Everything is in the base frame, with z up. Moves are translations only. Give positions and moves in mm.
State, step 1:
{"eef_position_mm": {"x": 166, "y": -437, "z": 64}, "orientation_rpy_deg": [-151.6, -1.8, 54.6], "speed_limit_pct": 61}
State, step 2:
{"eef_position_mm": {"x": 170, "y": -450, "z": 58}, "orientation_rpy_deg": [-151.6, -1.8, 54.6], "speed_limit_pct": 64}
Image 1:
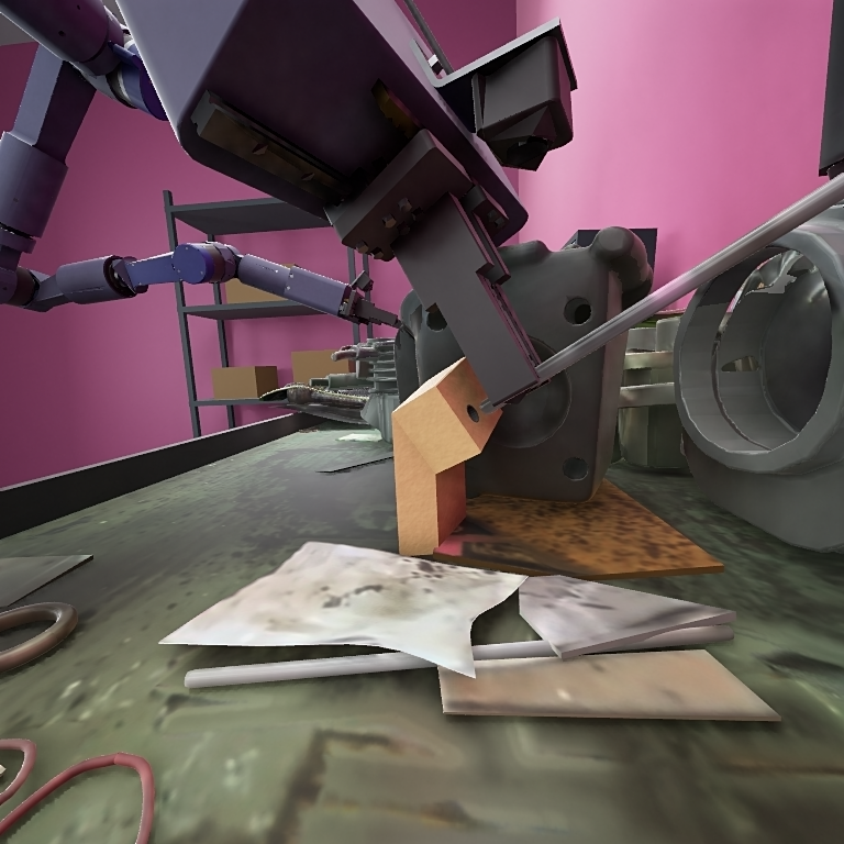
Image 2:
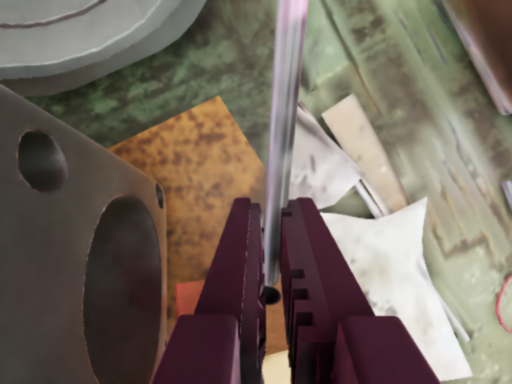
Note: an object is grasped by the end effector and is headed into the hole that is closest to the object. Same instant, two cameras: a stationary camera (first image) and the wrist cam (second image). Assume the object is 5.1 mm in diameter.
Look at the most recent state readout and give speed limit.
64%
